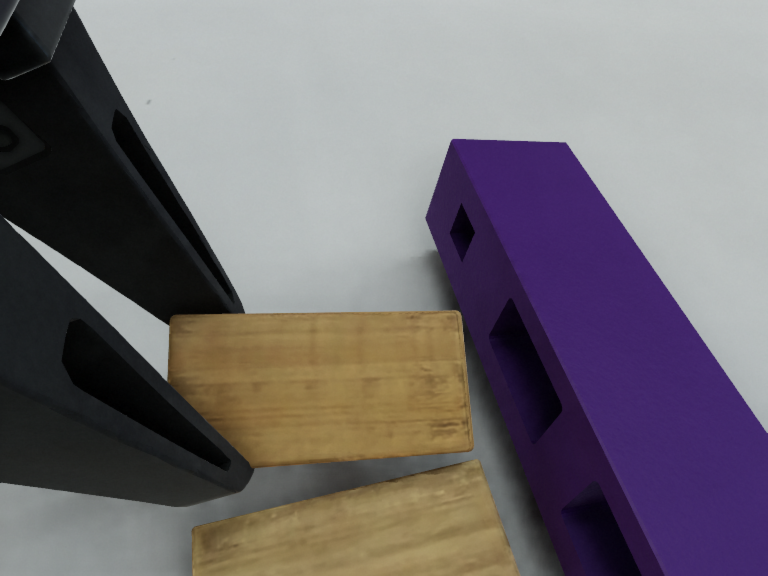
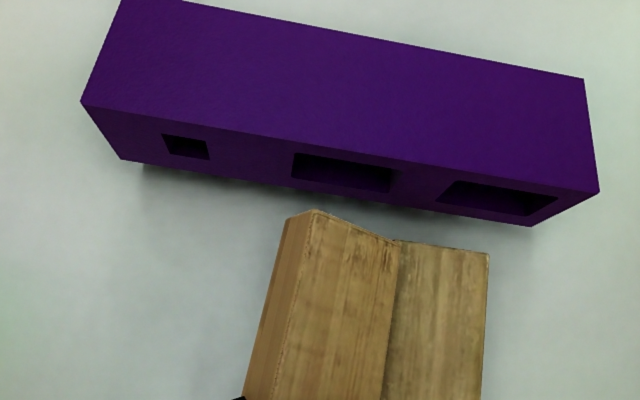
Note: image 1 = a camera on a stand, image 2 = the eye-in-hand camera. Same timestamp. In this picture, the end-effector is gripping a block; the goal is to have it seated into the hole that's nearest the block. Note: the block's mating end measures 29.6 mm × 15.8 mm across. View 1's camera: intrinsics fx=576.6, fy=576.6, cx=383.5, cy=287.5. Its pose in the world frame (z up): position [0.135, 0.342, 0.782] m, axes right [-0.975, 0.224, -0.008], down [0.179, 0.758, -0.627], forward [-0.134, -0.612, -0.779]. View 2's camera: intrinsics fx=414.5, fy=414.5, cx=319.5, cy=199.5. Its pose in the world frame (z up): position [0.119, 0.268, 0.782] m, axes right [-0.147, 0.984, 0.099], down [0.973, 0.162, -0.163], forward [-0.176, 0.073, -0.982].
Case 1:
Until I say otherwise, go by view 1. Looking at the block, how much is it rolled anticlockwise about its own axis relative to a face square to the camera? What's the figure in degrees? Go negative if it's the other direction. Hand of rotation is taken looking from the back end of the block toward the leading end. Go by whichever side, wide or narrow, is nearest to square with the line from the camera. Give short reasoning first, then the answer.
Across its leading end, its midline runs from (450, 316) to (463, 452)
Square to the camera, that would run from (452, 315) to (461, 451)
So it's rolled about 5° anticlockwise
Answer: +5
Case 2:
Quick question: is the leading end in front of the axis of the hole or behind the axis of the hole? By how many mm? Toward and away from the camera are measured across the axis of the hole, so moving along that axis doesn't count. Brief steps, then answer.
View 1: leading end at (456, 382), hole at (521, 369)
View 2: leading end at (344, 230), hole at (344, 174)
Let g be the gap along the axis, d the offset away from view 1's camera, and s the offset downward in view 1
s ≈ 1.5 mm
In view 1 it looks 14.2 mm out along the axis: 0.87 g + 0.5 d = 14.2
In view 2 it looks 1.6 mm across the axis (right is positive): -0.61 d + 0.79 s = 1.6
Solving: g = 16.7 mm, d = -0.7 mm
Answer: 0.7 mm in front
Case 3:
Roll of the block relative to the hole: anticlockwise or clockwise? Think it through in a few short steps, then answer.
Across its leading end, its midline runs from (450, 316) to (463, 452)
Matched to the hole, that would run from (442, 328) to (473, 445)
So it's rolled about 25° clockwise
Answer: Clockwise
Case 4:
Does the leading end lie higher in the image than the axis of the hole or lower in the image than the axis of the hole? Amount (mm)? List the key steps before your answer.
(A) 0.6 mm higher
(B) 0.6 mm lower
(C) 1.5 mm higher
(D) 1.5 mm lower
Leading end at (456, 382), hole at (521, 369)
Gap along the axis ≈ 16.7 mm
Pushed straight in, it lands at (523, 375)
Its miss has a component of 6.7 px toward the bottom of the picture
Scale that way ≈ 4.42 px/mm
Offset = 6.7 / 4.42 = 1.5 mm
Answer: D
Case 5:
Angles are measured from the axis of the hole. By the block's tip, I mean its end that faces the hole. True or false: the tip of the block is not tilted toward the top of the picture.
True
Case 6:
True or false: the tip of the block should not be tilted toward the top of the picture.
False
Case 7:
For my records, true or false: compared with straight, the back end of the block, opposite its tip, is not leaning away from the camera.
False
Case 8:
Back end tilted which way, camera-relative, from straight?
Away from the camera.
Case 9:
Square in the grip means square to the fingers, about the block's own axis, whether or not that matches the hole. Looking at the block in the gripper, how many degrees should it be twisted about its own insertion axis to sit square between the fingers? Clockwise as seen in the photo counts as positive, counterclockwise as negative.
-25°
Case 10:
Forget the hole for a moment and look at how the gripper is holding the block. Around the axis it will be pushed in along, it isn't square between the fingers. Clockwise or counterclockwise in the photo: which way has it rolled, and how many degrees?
clockwise, 25 degrees
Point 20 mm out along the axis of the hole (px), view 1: (441, 377)
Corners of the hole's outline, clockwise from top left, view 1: (510, 295), (564, 409), (532, 446), (487, 337)
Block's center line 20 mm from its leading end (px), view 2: (329, 303)
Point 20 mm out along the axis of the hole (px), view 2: (337, 241)
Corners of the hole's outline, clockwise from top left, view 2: (294, 151), (405, 170), (387, 193), (290, 177)
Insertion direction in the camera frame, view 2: [0.12, -0.92, 0.37]
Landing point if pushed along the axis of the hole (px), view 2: (350, 175)
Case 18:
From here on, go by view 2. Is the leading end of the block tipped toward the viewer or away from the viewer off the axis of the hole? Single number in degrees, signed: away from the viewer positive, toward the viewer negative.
-1
